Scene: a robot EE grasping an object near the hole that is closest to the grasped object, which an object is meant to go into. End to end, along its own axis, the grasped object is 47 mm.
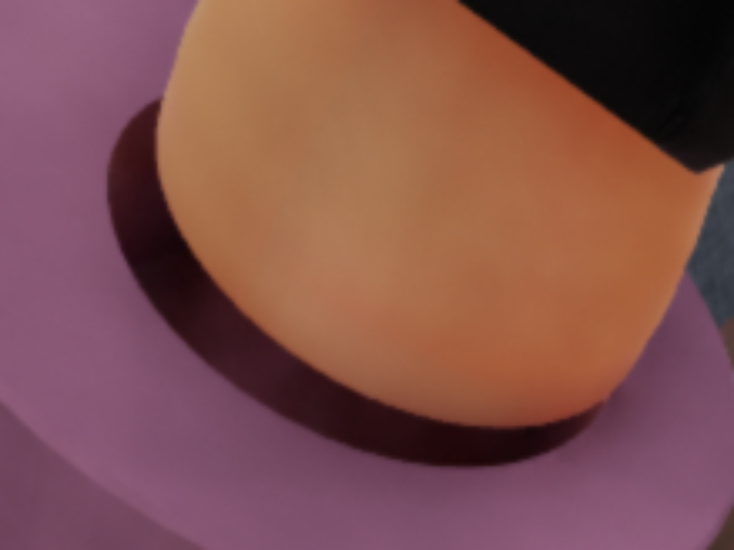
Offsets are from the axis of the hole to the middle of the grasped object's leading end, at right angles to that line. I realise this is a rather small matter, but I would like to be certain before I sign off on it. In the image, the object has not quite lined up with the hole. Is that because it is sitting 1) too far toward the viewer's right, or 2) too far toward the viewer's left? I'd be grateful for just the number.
1
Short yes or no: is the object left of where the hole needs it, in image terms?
No
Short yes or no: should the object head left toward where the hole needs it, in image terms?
Yes
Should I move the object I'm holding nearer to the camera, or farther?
I should move it nearer.
